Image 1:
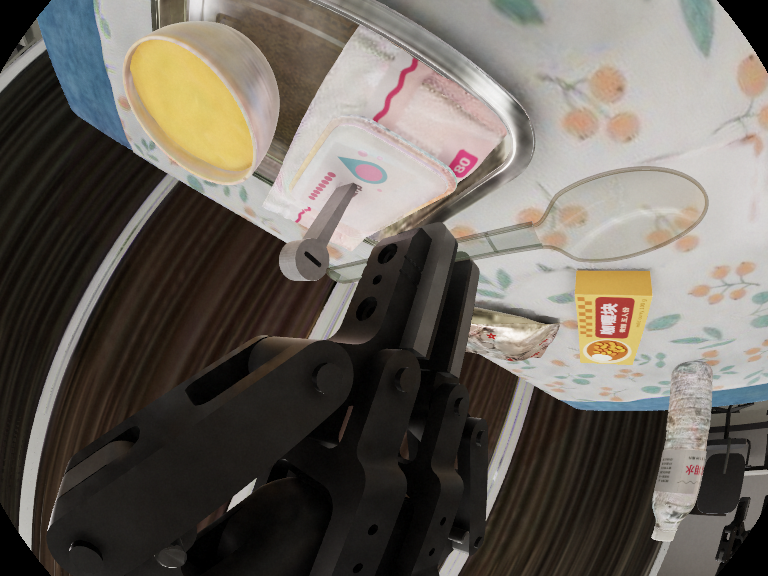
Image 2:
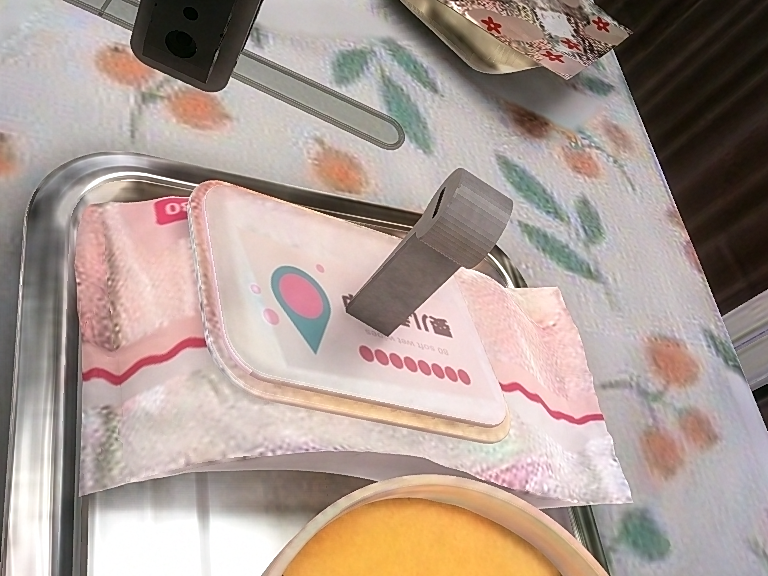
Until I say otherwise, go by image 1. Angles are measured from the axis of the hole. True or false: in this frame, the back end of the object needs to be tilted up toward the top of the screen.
False
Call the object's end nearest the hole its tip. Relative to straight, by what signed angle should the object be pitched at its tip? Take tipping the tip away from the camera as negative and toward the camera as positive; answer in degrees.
+2°
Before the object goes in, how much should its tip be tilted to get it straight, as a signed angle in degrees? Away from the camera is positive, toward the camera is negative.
-2°
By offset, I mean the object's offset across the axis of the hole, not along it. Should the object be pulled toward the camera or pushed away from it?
pushed
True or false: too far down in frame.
True
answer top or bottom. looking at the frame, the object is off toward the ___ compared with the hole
bottom
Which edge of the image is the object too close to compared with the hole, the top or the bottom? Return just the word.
bottom
